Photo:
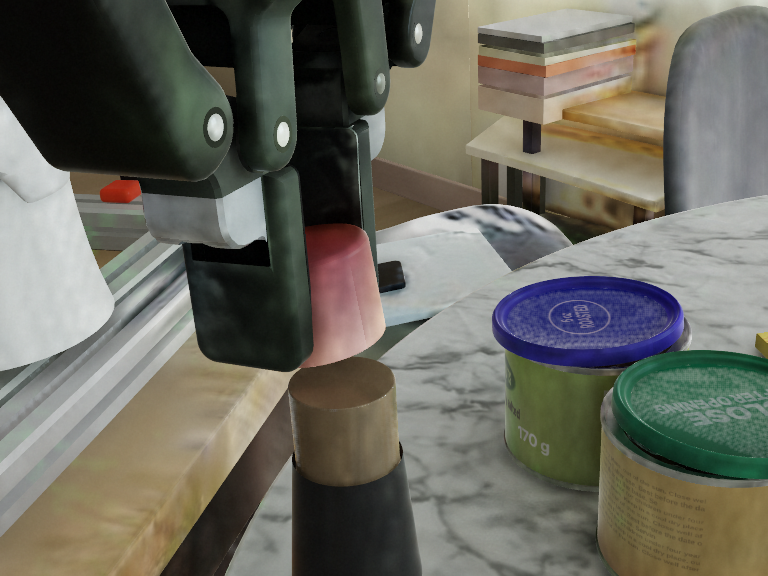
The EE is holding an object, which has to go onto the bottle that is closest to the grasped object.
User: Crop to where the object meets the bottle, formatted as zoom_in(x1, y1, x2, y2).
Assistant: zoom_in(220, 270, 480, 530)
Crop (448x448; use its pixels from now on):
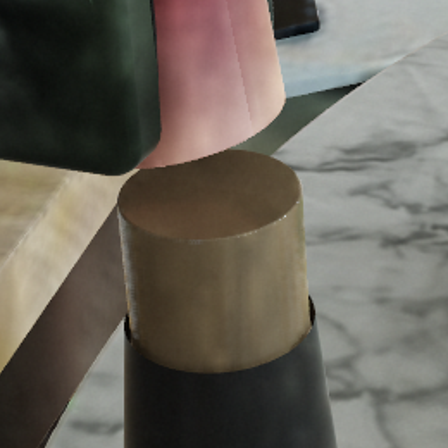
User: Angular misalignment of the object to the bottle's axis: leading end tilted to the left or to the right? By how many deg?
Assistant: Right, 8 degrees
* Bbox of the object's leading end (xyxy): [69, 72, 285, 170]
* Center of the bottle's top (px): (209, 191)
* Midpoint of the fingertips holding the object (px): (128, 103)
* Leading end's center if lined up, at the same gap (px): (203, 120)
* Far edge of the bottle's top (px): (205, 148)
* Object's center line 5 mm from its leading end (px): (167, 78)
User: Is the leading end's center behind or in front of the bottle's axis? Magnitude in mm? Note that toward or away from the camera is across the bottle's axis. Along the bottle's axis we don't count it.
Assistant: Behind, 1.2 mm
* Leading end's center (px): (177, 118)
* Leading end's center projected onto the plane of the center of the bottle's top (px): (183, 188)
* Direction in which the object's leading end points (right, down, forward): [0.20, 0.92, 0.35]
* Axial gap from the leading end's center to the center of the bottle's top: 9.1 mm
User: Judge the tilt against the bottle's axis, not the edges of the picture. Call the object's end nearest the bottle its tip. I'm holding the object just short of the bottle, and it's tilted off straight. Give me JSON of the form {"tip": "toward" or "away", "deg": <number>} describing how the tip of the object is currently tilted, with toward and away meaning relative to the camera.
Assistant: {"tip": "toward", "deg": 4}
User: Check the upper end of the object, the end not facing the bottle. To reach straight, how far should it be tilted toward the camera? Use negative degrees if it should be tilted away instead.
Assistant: 4°
